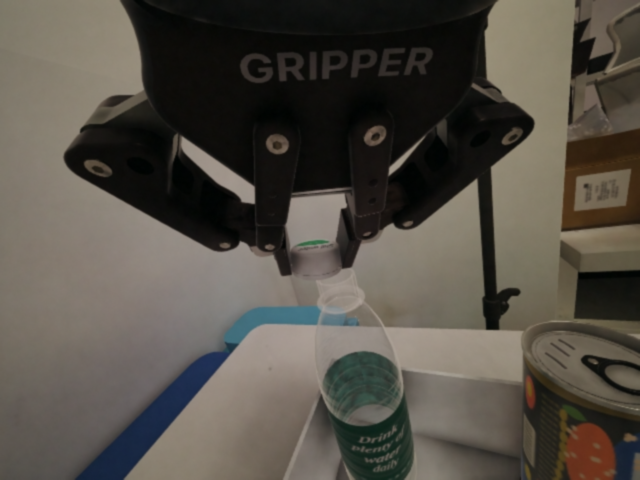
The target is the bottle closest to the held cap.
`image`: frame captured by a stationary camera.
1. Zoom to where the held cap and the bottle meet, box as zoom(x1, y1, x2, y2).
zoom(260, 200, 380, 320)
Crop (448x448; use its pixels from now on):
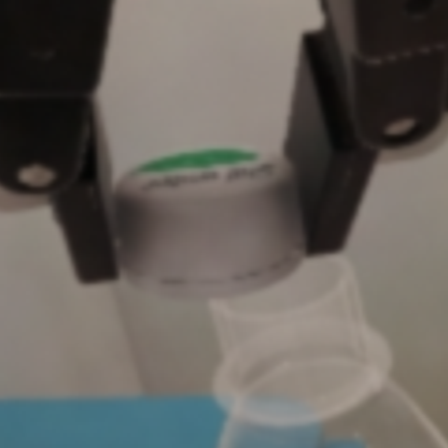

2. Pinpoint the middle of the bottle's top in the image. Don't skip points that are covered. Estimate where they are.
(279, 281)

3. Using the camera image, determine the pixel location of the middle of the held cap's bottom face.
(212, 257)

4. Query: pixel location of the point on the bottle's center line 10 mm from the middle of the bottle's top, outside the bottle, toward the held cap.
(267, 228)

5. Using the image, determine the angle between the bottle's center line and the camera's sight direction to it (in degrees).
65 degrees

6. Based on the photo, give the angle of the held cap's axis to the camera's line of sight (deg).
66 degrees

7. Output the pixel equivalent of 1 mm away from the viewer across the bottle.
2.5

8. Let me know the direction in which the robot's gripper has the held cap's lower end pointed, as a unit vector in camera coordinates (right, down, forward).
[0.09, 0.95, 0.29]

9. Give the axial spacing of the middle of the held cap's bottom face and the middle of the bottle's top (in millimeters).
4.9 mm

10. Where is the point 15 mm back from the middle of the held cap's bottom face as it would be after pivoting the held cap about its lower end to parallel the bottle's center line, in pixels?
(192, 179)

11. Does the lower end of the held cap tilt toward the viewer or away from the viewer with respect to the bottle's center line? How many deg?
away, 1 degree

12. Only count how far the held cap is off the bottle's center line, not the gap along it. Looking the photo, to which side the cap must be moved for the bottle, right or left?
Right

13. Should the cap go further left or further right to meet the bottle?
right

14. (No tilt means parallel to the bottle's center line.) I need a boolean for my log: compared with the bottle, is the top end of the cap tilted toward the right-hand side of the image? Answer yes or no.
yes

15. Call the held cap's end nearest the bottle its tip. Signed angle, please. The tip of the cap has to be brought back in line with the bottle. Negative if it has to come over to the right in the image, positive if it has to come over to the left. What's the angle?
-9°

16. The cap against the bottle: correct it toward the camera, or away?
toward the camera

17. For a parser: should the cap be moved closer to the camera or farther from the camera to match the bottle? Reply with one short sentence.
It should be moved closer to the camera.
